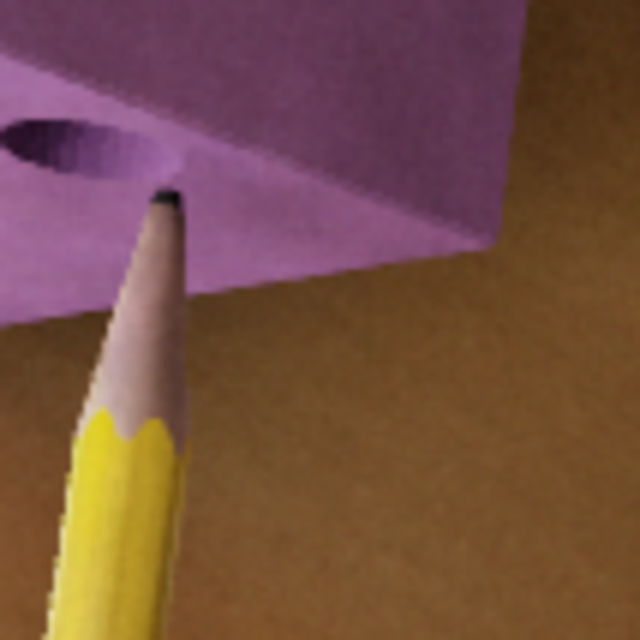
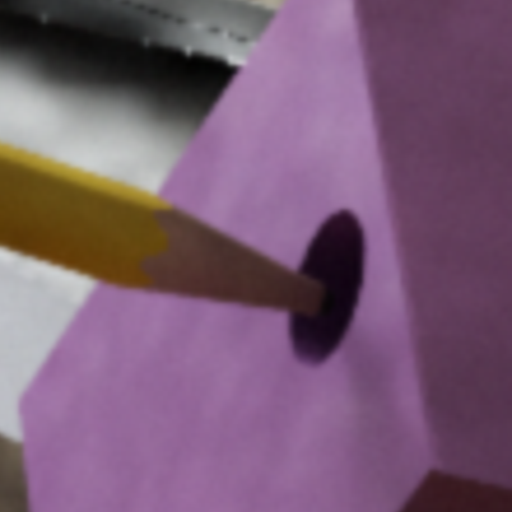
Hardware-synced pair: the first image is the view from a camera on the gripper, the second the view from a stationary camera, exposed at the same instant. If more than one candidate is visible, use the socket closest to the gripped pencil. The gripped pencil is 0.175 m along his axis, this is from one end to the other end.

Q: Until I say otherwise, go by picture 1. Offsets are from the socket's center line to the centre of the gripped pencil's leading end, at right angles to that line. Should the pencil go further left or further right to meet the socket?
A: left
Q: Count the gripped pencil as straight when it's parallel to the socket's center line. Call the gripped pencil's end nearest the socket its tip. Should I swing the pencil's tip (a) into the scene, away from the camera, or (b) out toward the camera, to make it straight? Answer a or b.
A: b
